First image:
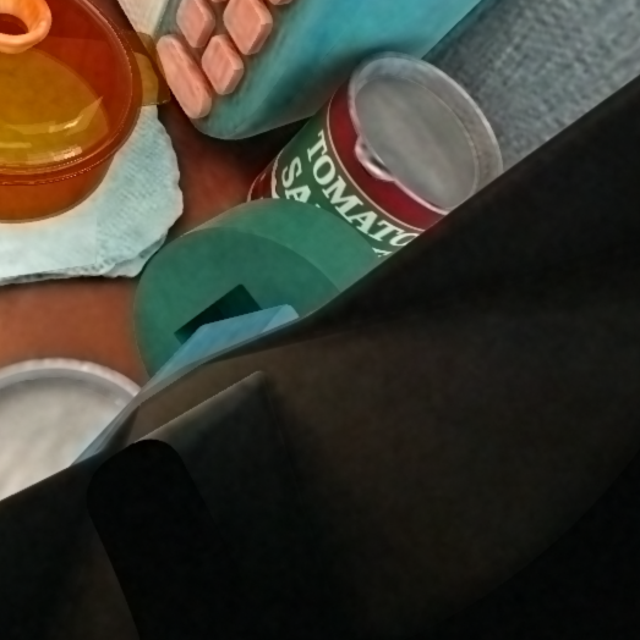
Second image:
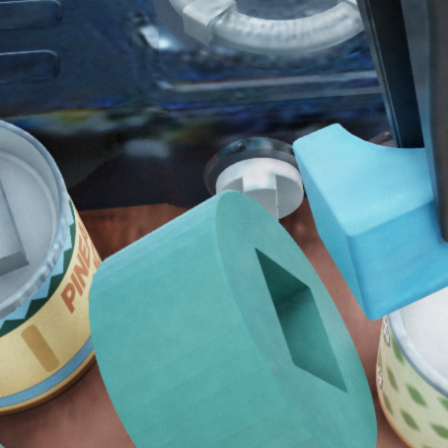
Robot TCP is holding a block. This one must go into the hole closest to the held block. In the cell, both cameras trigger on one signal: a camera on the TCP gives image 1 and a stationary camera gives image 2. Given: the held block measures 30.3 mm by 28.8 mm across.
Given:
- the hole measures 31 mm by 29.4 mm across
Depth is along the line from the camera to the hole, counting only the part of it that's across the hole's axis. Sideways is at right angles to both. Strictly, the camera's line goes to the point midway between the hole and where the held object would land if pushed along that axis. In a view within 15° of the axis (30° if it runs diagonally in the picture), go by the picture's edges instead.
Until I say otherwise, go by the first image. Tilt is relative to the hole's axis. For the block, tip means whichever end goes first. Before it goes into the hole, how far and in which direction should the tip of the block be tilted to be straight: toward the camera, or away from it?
20° away from the camera
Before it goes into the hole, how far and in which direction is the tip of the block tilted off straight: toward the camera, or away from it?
20° toward the camera
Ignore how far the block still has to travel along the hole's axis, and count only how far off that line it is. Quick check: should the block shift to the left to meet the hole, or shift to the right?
It should shift to the left.
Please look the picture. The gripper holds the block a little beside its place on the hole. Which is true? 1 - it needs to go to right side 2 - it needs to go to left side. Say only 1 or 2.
2
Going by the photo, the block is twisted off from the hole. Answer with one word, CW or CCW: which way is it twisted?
CW
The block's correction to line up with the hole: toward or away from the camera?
Away
